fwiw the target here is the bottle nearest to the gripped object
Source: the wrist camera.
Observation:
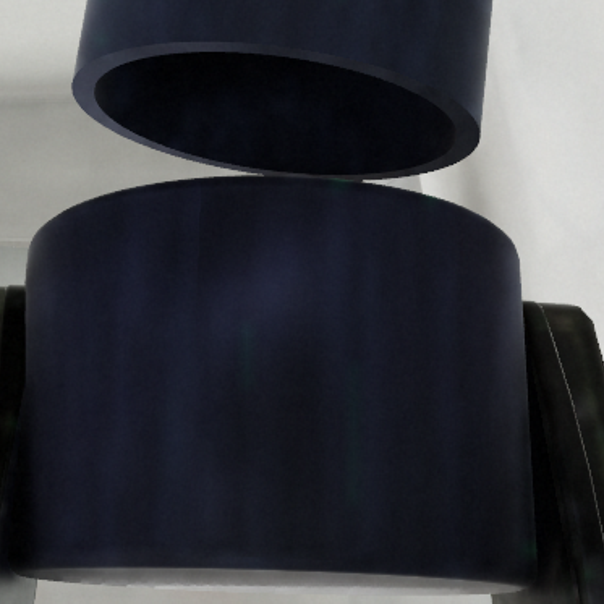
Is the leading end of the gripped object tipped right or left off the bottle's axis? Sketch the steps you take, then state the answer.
Leading end at [271, 258]
20 mm back along its center line: [267, 489]
If it were straight, that would be at [240, 489]
The difference has a component of 26.5 px right
At about 11.99 px/mm, that's 26.5 / 11.99 = 2.2 mm
Its rear end leans asin(2.2 / 20) = 6° that way, so its leading end points left
Answer: Left
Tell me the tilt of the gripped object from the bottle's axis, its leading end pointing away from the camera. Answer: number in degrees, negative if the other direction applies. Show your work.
If it were straight, the gripped object would be seen about 79° from end-on
It's seen about 72° from end-on
Its rear end leans 79 - 72 = 7° closer to the camera, so its leading end points farther from the camera
Answer: 7
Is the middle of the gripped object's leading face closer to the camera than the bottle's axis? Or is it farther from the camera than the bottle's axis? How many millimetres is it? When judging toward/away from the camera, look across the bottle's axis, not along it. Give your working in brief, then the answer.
Leading end at [271, 258], bottle at [273, 121]
Gap along the axis ≈ 12.3 mm
Pushed straight on, it lands at [288, 127]
Its miss has a component of 3.5 px farther from the camera
Scale that way ≈ 3.43 px/mm
Offset = 3.5 / 3.43 = 1.0 mm
Answer: Farther, 1.0 mm
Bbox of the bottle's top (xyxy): [72, 41, 480, 180]
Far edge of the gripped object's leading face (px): [264, 319]
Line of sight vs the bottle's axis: 72°
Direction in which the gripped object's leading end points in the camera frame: [0.03, -0.94, 0.33]
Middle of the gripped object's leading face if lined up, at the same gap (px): [255, 254]
